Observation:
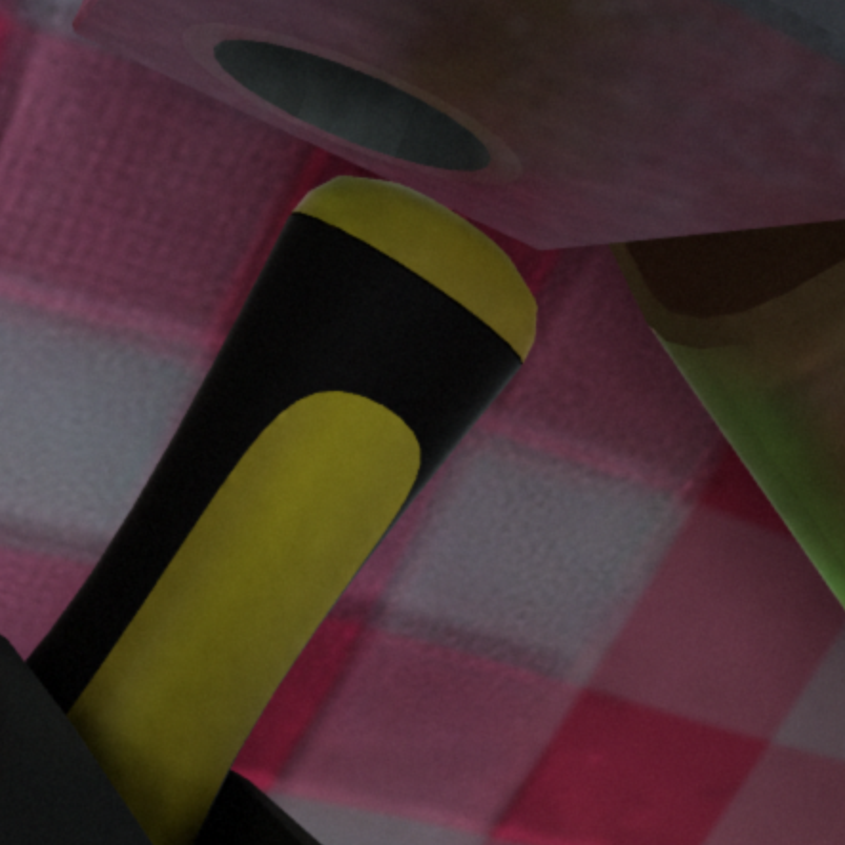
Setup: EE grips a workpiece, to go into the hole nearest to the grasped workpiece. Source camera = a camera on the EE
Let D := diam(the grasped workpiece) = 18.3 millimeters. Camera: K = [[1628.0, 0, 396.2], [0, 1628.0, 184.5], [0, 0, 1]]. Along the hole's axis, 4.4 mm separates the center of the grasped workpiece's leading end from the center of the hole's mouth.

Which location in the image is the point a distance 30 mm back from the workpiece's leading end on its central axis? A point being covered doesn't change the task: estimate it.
(195, 612)

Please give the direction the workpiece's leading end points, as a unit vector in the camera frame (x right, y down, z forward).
[0.54, -0.82, 0.18]

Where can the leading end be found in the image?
(447, 225)

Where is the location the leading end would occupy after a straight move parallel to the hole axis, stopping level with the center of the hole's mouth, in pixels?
(470, 166)

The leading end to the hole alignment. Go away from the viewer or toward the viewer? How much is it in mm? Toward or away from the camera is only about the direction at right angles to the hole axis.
Toward, 3 mm

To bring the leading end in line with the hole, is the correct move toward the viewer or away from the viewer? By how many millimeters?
Toward, 3 mm

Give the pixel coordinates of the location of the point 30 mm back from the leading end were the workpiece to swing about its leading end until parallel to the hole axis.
(277, 655)

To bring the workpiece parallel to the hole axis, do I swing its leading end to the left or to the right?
Left

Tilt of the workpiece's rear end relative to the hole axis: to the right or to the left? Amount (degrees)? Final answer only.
Left, 11°

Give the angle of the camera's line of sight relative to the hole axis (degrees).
77°

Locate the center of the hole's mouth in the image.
(351, 108)

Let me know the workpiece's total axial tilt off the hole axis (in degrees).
11°
